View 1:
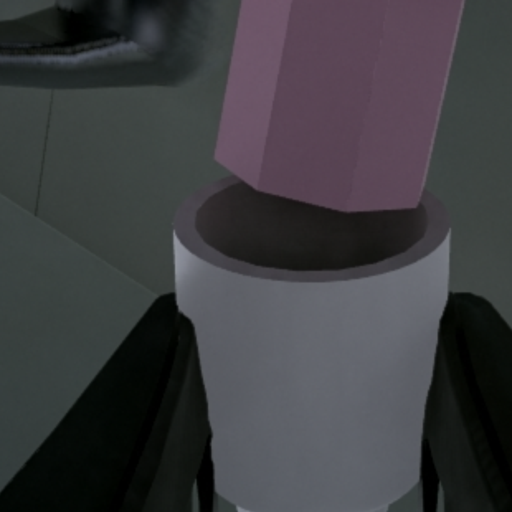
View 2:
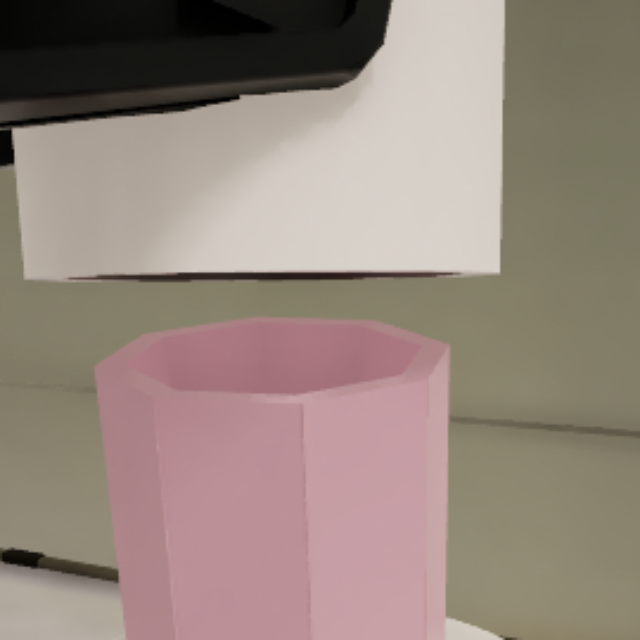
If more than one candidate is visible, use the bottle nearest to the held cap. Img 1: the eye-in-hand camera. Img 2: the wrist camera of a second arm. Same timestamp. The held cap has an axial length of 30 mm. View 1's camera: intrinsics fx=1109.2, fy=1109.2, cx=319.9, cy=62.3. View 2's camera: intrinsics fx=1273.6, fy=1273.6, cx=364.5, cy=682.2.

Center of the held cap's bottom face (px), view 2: x=265, y=276
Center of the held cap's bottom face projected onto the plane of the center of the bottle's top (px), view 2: x=269, y=355
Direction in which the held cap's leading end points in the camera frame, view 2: [0.01, 0.96, 0.29]
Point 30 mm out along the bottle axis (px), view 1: x=262, y=483
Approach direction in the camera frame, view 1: [0.18, -0.96, -0.21]
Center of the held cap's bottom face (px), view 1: x=311, y=216
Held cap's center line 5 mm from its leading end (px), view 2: x=261, y=170
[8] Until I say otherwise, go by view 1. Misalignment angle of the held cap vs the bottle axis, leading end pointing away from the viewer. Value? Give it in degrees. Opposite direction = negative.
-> -5
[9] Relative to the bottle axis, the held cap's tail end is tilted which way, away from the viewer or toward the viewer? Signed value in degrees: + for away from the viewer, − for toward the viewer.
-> 5
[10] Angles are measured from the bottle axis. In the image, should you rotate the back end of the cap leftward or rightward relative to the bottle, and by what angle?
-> Leftward, 10°
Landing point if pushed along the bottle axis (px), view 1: x=320, y=172
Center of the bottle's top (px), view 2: x=272, y=354
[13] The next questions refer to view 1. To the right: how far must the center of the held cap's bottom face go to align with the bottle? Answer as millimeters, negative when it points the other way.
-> 0.2
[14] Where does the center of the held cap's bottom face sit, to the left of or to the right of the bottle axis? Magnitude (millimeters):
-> Left, 0.2 mm
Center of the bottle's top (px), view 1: x=322, y=172
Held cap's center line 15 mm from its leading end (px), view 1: x=312, y=369
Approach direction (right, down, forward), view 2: [0.02, 0.88, 0.47]
